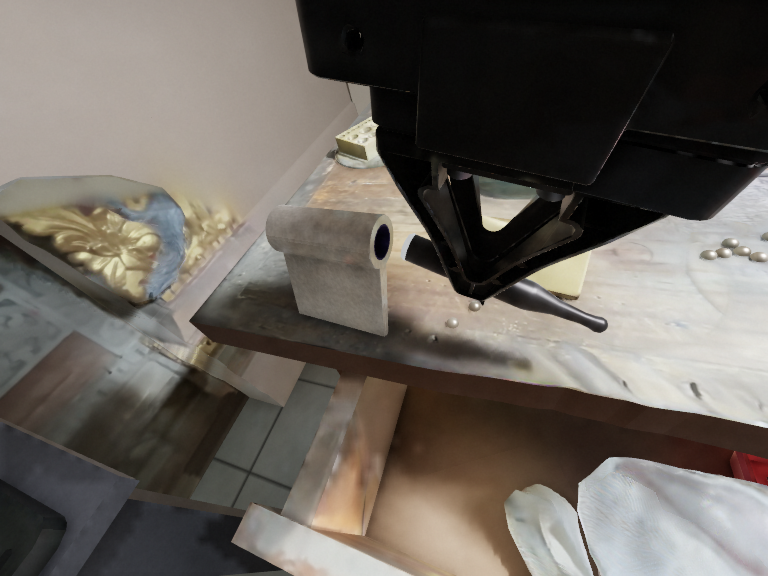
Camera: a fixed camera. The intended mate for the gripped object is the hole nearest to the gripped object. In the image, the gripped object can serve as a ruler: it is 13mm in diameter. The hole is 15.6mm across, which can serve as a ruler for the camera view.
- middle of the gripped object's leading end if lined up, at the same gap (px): (404, 245)
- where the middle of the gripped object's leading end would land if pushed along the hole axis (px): (381, 241)
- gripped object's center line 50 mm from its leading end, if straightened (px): (521, 260)
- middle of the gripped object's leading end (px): (404, 244)
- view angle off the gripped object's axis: 78.3°

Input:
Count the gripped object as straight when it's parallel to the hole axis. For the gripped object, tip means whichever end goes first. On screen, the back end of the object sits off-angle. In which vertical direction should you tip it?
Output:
Up

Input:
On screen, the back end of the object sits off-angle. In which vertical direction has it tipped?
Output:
Down

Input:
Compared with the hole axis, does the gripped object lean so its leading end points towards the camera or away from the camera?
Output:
towards

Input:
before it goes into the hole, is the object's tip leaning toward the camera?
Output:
yes
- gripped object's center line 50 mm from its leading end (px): (510, 288)
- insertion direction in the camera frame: [-0.90, -0.18, 0.40]
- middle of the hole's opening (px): (382, 242)
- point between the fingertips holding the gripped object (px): (475, 277)
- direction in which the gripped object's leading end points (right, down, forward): [-0.89, -0.40, 0.21]
